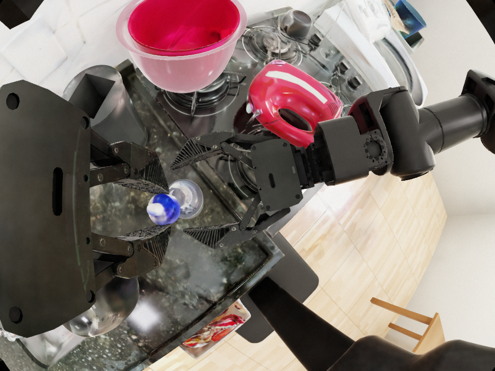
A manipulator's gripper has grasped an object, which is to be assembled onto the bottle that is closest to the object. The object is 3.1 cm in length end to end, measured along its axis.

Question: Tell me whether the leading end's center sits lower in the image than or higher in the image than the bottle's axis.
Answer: Lower

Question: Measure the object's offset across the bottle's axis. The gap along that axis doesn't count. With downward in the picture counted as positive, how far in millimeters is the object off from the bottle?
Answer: +12.4 mm

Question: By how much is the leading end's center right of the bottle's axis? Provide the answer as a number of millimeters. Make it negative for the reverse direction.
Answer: -5.0
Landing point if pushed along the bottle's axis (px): (169, 209)

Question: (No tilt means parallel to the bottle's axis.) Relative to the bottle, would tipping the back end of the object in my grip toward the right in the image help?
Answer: Yes

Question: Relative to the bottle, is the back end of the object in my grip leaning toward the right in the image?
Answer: No
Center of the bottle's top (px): (174, 198)
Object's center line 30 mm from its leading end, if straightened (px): (163, 208)
